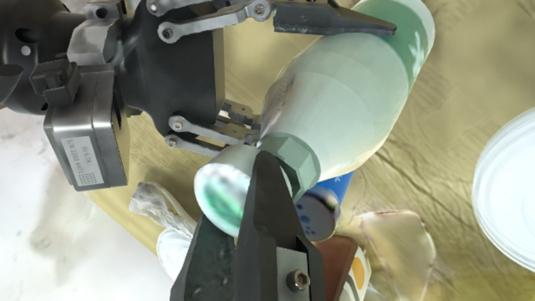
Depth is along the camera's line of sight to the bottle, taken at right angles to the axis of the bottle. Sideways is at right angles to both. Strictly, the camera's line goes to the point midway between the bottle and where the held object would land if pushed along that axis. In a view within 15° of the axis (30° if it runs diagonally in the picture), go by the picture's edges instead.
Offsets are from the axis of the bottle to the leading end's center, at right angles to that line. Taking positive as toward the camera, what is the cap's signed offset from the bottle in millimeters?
+3 mm
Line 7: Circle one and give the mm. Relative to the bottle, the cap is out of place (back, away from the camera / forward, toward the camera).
Forward, toward the camera, 3 mm
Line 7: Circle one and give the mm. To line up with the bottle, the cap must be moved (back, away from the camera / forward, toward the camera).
Back, away from the camera, 3 mm
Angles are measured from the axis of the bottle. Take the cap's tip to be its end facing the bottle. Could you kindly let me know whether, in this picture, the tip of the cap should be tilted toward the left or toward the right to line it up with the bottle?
The tip should be tilted toward the left.
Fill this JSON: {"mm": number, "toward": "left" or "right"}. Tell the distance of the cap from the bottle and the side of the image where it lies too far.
{"mm": 5, "toward": "left"}
